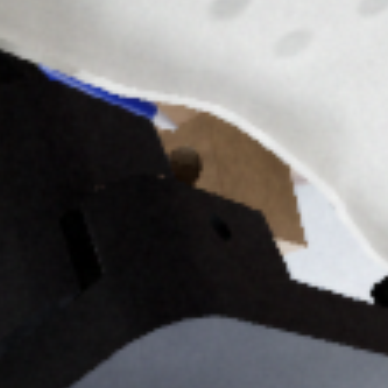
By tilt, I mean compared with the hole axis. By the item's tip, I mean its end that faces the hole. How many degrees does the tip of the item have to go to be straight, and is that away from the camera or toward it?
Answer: 14°, away from the camera

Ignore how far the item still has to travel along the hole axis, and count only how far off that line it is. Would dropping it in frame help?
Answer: Yes

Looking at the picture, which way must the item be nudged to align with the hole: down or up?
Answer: Down

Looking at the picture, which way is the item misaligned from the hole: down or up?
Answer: Up

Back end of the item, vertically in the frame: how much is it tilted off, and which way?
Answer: 7°, up

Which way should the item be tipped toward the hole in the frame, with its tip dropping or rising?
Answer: rising

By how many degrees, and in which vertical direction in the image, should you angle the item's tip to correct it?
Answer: 7° up

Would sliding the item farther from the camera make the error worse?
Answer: No

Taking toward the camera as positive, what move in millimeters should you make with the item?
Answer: -5.6 mm

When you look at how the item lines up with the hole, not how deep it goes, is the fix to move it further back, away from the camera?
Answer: Yes
